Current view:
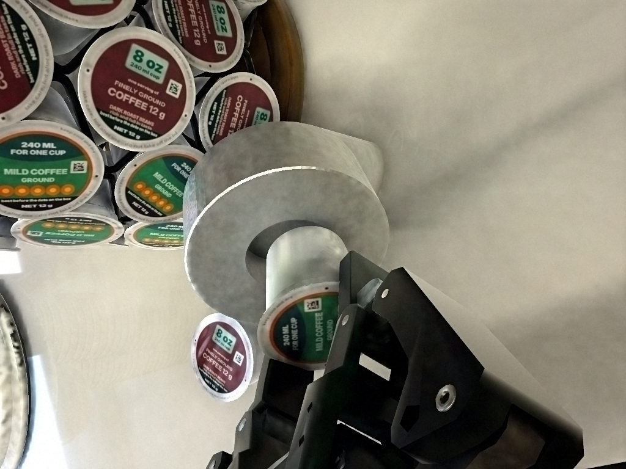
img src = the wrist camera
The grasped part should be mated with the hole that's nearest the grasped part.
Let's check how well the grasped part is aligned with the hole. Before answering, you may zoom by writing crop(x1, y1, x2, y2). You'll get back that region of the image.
crop(210, 140, 440, 370)
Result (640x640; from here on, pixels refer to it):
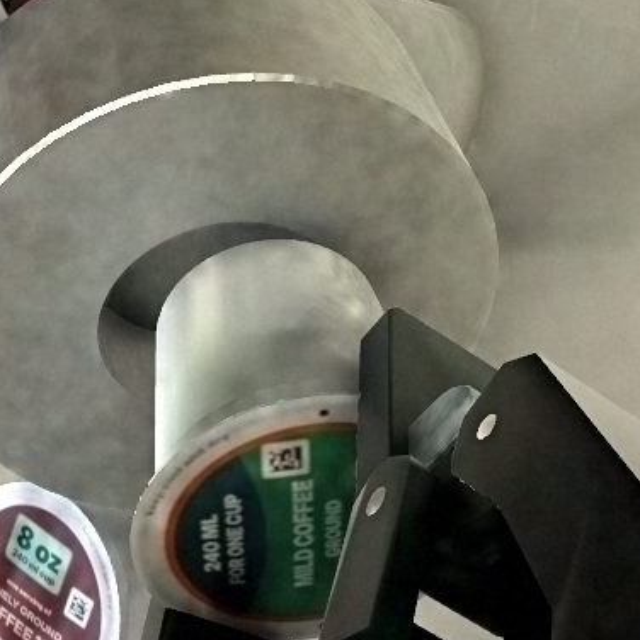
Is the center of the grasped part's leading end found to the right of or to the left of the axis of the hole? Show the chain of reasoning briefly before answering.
Leading end at x=266, y=320, hole at x=224, y=322
Gap along the axis ≈ 2.0 mm
Pushed straight in, it lands at x=263, y=312
Its miss has a component of 40.2 px to the right
Scale that way ≈ 6.12 px/mm
Offset = 40.2 / 6.12 = 6.6 mm
=> right
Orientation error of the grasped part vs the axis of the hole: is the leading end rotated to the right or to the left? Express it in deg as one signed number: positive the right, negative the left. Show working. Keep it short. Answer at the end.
Leading end at x=266, y=320
30 mm back along its center line: x=296, y=453
If it were straight, that would be at x=307, y=454
The difference has a component of 11.1 px to the left
At about 6.84 px/mm, that's 11.1 / 6.84 = 1.6 mm
Its tail end leans asin(1.6 / 30) = 3° that way, so its leading end points to the right
=> 3
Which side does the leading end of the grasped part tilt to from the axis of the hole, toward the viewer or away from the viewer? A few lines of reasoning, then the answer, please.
Leading end at x=266, y=320
30 mm back along its center line: x=296, y=453
If it were straight, that would be at x=307, y=454
The difference has a component of 4.1 px toward the viewer
At about 4.52 px/mm, that's 4.1 / 4.52 = 0.9 mm
Its tail end leans asin(0.9 / 30) = 2° that way, so its leading end points away from the viewer
=> away
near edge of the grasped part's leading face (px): x=243, y=238
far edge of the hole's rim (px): x=250, y=406
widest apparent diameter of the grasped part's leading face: 217 px
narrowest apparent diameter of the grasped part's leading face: 162 px
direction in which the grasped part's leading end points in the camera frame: [-0.16, -0.62, 0.77]
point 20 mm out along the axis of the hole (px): x=248, y=408
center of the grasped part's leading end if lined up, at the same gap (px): x=226, y=331
